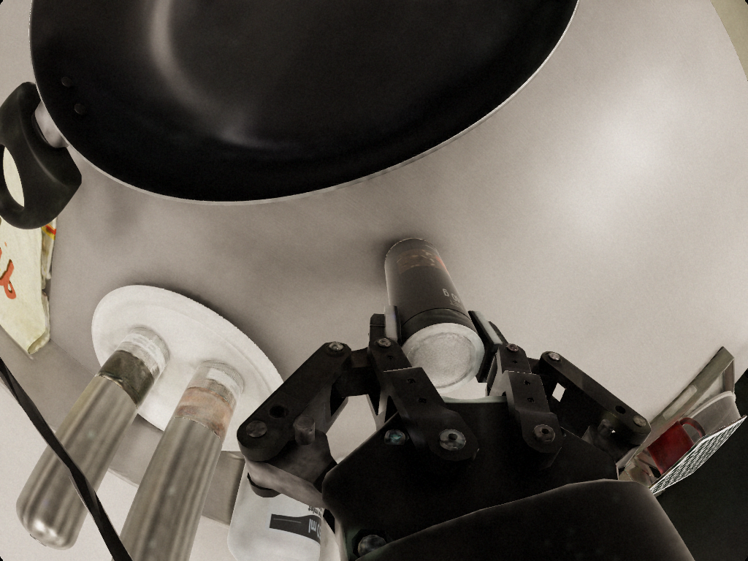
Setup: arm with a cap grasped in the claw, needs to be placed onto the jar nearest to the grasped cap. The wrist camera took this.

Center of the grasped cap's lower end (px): (436, 345)
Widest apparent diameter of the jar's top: 83 px
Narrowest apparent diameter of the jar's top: 62 px
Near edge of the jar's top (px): (426, 309)
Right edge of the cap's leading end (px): (476, 332)
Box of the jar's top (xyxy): [394, 308, 475, 372]
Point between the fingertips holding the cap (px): (429, 323)
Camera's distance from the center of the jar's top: 15.6 cm
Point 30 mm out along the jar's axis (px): (448, 388)
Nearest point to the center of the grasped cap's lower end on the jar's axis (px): (436, 345)
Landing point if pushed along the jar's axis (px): (435, 342)
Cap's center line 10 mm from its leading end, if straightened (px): (440, 359)
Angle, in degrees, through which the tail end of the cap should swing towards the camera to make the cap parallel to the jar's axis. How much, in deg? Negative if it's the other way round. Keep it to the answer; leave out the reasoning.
-4
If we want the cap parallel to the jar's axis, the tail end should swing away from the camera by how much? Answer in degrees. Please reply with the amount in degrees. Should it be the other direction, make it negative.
4
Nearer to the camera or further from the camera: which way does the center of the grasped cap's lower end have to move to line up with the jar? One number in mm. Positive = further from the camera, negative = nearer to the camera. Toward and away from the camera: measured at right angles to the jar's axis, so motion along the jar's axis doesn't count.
0.1
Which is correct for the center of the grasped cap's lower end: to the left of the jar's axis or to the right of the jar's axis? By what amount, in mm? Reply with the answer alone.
0.1 mm left
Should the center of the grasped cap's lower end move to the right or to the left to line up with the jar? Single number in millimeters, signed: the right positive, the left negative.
0.1
